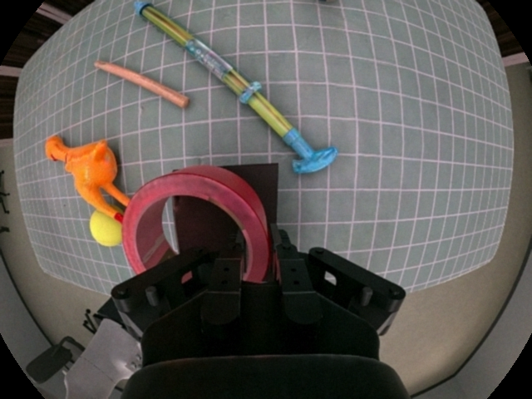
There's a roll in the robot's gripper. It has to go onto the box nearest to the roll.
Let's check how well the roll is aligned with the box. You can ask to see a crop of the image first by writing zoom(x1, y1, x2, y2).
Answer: zoom(140, 100, 370, 330)
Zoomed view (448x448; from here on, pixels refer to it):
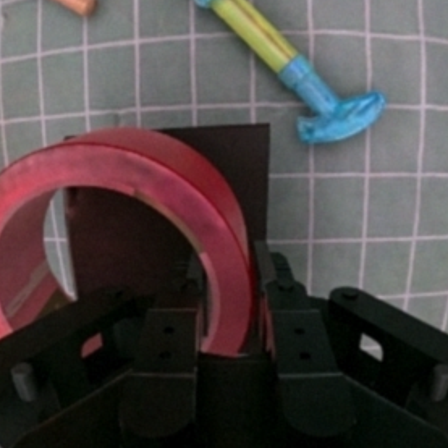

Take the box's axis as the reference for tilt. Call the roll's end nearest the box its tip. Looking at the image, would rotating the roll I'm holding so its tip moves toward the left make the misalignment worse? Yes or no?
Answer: Yes

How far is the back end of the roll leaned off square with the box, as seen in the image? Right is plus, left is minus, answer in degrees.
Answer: 6°

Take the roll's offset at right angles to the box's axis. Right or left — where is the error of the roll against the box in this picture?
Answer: Left

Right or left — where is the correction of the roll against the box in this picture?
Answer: Right

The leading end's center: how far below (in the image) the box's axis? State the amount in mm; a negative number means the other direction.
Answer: -6

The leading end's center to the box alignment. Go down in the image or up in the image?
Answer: Down

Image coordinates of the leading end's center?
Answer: [126, 249]

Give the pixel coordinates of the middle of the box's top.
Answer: [160, 252]

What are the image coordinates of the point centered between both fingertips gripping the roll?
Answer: [230, 269]

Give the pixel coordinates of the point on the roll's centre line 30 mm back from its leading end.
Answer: [108, 281]

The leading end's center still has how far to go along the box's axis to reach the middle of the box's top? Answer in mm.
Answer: 13 mm

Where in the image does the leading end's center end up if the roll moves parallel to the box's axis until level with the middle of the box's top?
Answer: [135, 238]

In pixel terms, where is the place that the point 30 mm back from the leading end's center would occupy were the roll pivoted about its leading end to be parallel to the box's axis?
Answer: [101, 278]
